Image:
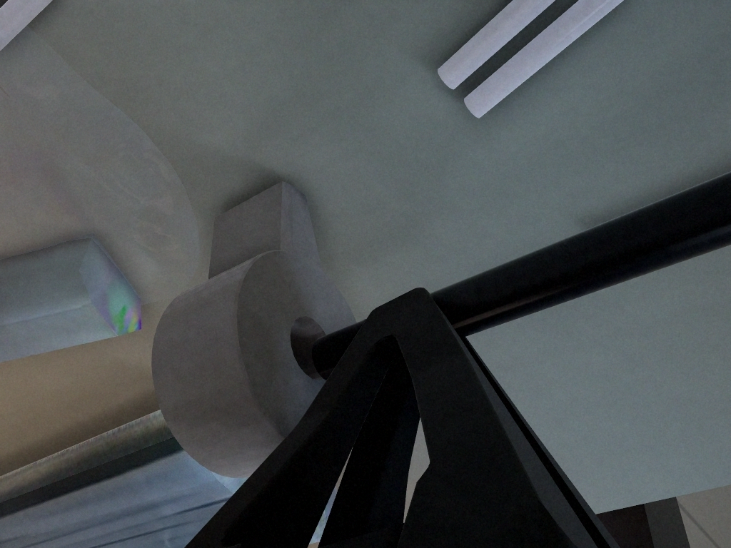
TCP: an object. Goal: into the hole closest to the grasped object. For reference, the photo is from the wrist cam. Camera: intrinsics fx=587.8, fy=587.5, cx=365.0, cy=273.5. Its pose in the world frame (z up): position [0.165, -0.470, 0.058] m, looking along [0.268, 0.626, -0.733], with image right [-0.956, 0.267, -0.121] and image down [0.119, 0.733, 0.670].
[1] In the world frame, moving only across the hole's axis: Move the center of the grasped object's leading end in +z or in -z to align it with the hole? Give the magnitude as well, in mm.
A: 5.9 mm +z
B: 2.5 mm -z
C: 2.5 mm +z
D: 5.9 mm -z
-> B

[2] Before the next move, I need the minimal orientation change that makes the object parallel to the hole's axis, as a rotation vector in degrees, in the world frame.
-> [1, -2, -4]

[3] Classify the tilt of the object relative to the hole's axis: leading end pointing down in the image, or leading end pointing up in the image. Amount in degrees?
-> down, 1.0°

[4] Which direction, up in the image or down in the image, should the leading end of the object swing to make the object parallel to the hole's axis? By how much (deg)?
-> up, 1.0°

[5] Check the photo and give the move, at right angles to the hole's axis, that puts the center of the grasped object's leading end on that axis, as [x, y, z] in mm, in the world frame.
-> [1.0, -3.1, -2.5]

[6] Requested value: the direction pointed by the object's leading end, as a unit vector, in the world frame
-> [0.93, 0.37, -0.04]

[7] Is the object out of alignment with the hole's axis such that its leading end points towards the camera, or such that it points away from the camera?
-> away
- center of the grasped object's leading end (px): [327, 359]
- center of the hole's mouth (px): [311, 347]
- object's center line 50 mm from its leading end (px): [514, 289]
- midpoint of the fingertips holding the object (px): [411, 314]
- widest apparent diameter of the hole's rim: 66 px
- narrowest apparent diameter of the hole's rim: 38 px
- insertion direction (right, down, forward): [-0.82, 0.34, 0.45]
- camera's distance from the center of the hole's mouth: 14.7 cm
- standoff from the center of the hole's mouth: 3.0 mm
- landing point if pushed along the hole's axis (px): [318, 362]
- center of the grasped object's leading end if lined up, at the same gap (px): [321, 343]
